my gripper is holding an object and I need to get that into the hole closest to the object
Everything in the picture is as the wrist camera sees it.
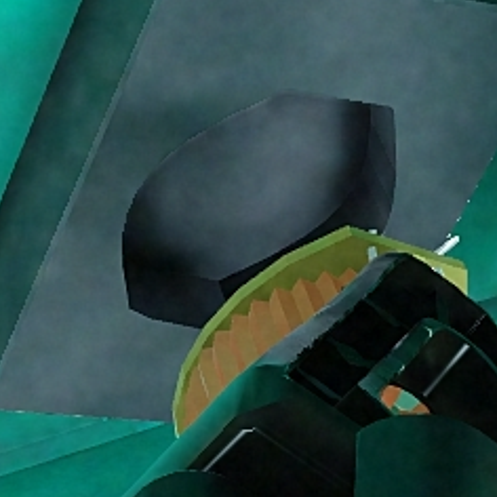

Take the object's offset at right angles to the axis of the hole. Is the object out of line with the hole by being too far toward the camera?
Yes
